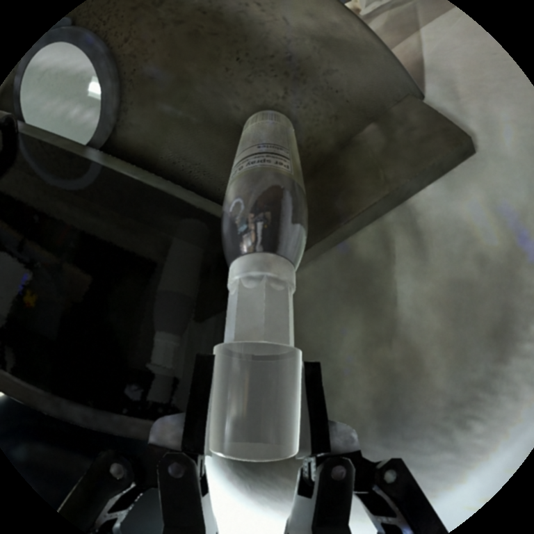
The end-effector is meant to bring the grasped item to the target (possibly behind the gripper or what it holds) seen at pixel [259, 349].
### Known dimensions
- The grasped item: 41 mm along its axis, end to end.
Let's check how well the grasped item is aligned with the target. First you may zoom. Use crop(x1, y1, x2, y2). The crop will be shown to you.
crop(190, 310, 350, 470)
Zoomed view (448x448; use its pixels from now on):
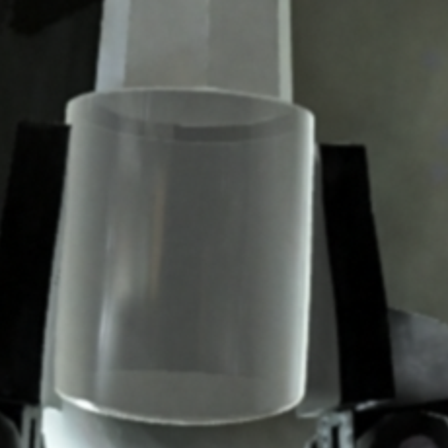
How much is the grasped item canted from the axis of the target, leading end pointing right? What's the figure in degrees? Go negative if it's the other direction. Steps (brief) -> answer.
Leading end at (189, 120)
30 mm back along its center line: (180, 323)
If it were straight, that would be at (183, 322)
The difference has a component of 2.3 px left
At about 7.39 px/mm, that's 2.3 / 7.39 = 0.3 mm
Its rear end leans asin(0.3 / 30) = 1° that way, so its leading end points right
Answer: 1
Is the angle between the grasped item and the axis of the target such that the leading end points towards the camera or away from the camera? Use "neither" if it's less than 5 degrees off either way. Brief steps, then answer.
If it were straight, the grasped item would be seen about 79° from end-on
It's seen about 77° from end-on
Its rear end leans 79 - 77 = 2° towards the camera, so its leading end points away from the camera
Answer: neither
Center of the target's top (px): (194, 109)
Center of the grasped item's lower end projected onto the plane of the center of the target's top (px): (190, 105)
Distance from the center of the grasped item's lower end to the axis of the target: 2.9 mm
